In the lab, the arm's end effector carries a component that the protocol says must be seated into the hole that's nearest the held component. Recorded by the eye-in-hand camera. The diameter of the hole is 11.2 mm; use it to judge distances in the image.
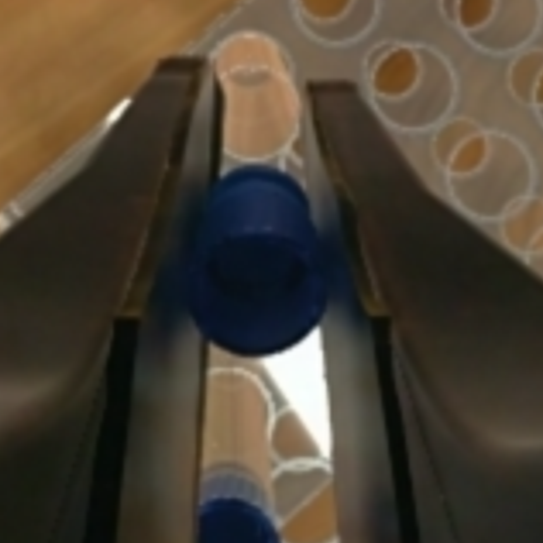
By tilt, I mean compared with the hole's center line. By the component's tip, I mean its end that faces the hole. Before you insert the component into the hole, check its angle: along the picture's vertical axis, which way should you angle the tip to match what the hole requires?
Down

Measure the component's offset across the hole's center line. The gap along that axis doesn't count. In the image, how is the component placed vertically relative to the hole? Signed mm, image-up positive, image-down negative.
-6 mm

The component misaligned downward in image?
Yes

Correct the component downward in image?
No
